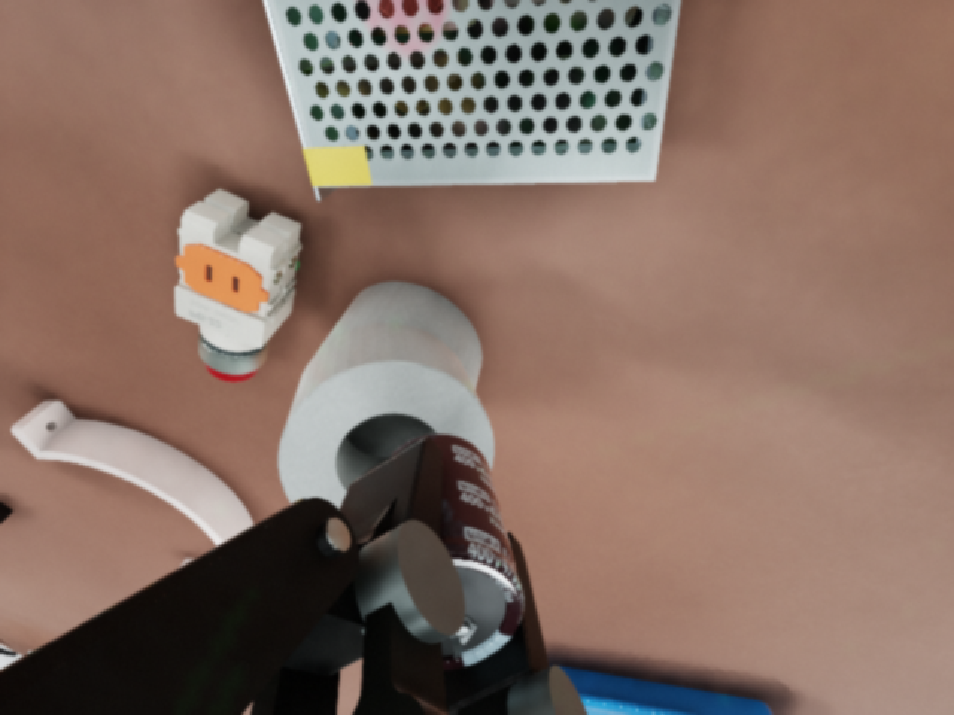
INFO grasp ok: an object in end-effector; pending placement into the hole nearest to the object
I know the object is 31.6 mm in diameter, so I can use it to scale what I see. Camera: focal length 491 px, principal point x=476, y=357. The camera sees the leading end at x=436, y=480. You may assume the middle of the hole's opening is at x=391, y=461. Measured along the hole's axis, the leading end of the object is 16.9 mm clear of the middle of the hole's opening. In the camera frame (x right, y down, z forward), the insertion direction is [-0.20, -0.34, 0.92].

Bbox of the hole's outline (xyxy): [335, 413, 444, 506]
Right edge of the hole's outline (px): x=444, y=452
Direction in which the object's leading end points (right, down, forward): [-0.12, -0.35, 0.93]
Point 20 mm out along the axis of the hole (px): x=394, y=500
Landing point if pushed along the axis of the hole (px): x=429, y=450
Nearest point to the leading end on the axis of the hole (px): x=393, y=493
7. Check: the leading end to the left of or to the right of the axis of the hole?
Right
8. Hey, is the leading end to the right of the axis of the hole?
Yes
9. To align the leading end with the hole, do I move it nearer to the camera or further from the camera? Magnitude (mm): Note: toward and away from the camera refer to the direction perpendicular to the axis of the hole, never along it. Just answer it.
Further, 1.5 mm
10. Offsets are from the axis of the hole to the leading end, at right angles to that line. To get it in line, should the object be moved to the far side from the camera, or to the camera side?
To the far side from the camera, 1.5 mm.
